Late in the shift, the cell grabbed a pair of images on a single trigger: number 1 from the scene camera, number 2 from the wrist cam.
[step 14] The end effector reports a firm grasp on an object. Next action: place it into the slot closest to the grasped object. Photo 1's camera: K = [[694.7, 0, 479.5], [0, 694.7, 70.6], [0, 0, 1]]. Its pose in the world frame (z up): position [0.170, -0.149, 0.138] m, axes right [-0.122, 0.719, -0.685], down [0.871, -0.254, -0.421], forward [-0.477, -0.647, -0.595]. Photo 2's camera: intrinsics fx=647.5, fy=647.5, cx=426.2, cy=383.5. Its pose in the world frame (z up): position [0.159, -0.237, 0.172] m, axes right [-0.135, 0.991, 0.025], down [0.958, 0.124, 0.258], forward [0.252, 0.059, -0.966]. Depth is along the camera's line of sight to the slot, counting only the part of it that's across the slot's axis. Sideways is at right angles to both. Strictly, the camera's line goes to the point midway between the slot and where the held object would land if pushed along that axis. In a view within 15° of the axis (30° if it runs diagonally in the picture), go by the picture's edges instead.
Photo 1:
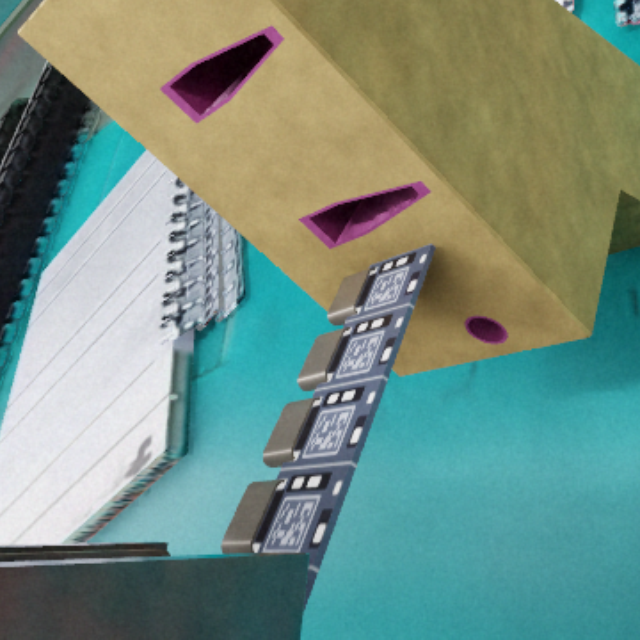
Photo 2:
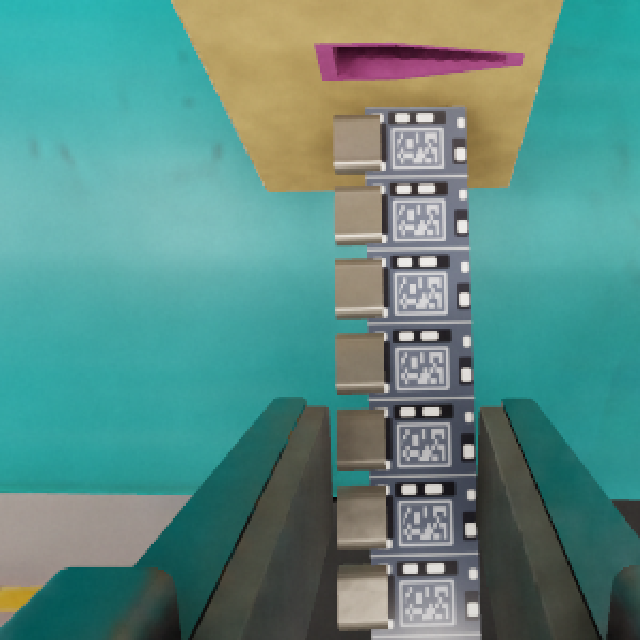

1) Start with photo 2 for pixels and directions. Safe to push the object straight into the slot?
No. Tilt the object's tail end 4 deg to the near side, pivoting on its leading end. Shift the object 3.1 mm right and 9.7 mm to the near side. Then guide it straight in.
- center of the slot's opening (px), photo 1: [366, 212]
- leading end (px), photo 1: [392, 259]
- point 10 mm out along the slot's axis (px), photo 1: [337, 262]
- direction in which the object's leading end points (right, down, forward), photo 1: [0.24, -0.62, 0.75]
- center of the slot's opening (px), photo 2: [420, 61]
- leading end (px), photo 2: [400, 108]
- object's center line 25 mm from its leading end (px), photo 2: [405, 272]
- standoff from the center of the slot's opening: 0.6 mm
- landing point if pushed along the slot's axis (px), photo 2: [400, 104]
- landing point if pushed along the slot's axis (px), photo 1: [394, 256]

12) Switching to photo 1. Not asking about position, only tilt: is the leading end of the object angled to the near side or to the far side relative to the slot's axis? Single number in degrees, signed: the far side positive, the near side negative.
-1
